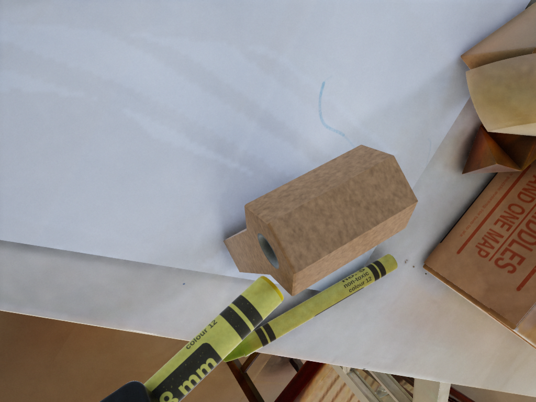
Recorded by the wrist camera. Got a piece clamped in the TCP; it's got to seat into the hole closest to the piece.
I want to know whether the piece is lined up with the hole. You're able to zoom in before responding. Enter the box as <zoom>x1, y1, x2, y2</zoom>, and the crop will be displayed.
<zoom>110, 170, 330, 390</zoom>
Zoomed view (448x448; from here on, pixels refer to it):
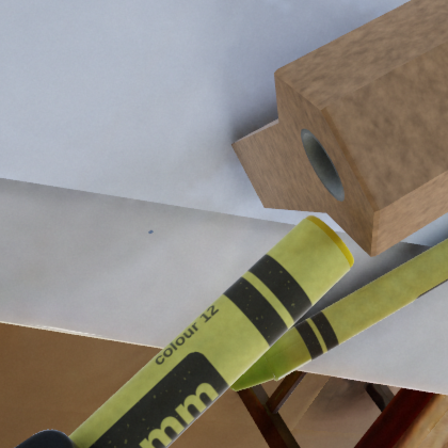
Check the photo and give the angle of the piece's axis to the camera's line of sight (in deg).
77
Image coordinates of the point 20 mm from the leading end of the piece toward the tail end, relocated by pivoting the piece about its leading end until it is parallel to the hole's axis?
[181, 328]
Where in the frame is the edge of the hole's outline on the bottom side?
[340, 196]
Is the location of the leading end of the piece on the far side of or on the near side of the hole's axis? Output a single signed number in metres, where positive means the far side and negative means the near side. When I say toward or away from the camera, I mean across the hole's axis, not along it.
-0.0009
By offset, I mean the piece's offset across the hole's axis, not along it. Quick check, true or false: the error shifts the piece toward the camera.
True
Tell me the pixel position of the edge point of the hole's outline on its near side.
[329, 159]
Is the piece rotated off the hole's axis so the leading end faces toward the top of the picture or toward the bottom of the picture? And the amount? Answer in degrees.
12° up
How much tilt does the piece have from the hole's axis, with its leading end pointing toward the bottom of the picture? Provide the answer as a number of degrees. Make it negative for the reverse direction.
-12
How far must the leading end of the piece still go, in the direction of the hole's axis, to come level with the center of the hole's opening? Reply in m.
0.0036 m
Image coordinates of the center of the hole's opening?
[322, 165]
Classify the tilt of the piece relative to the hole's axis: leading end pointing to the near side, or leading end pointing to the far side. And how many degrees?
1° to the far side
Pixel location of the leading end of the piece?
[332, 238]
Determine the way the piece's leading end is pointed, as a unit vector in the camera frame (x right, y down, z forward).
[0.72, -0.61, 0.34]
